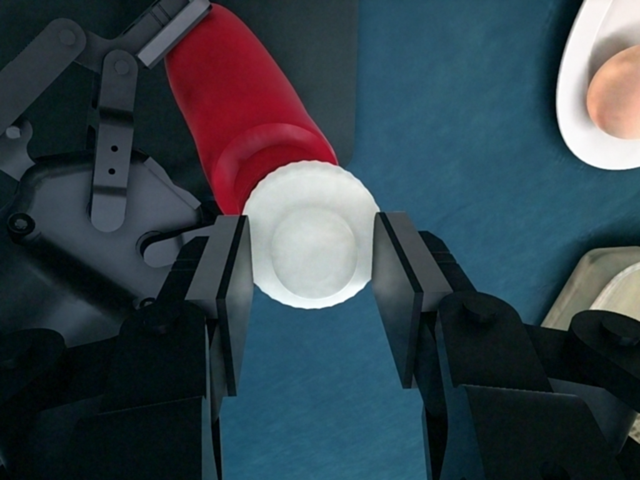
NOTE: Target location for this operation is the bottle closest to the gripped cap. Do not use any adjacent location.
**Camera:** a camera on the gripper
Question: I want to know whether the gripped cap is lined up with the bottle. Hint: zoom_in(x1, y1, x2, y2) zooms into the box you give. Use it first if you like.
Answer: zoom_in(180, 130, 420, 370)
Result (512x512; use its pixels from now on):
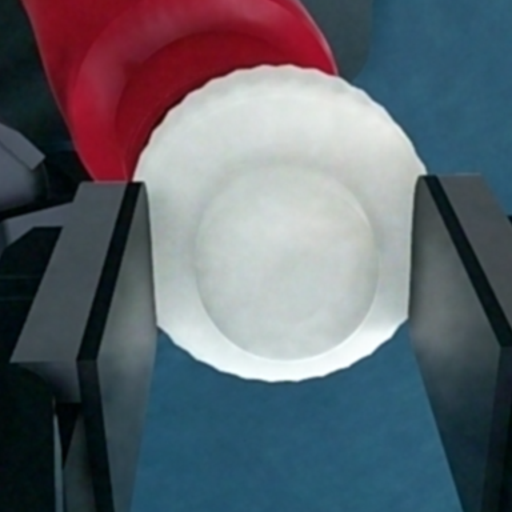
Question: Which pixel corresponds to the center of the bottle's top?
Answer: (231, 162)
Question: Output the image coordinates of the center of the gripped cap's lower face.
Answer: (278, 212)
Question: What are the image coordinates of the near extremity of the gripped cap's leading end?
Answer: (222, 74)
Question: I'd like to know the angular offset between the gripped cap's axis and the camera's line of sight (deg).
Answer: 14°
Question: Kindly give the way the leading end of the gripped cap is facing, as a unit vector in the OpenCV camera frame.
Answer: [-0.06, -0.26, 0.96]
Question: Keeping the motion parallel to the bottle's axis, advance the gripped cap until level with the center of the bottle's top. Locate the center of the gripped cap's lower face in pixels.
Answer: (254, 161)
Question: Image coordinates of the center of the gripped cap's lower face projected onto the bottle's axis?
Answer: (253, 213)
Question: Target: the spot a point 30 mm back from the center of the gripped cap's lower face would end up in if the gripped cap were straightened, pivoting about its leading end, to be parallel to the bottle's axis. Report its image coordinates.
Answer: (351, 366)
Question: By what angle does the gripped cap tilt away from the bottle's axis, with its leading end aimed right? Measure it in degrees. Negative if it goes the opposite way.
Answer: 4
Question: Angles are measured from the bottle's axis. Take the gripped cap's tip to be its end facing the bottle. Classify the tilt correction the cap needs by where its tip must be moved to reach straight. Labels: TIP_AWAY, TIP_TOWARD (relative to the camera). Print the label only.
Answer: TIP_TOWARD
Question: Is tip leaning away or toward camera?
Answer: away
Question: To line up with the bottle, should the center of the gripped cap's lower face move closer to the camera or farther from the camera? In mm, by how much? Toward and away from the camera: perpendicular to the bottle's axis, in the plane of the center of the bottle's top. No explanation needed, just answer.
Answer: closer, 1 mm
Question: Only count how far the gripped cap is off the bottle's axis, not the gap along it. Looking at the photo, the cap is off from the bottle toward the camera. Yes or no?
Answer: No
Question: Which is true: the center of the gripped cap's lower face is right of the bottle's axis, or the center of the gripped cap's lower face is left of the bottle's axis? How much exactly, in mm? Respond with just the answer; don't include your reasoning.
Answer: right, 3 mm
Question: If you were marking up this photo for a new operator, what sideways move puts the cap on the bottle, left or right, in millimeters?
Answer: Left, 3 mm
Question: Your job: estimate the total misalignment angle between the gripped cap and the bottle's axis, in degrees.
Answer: 25°
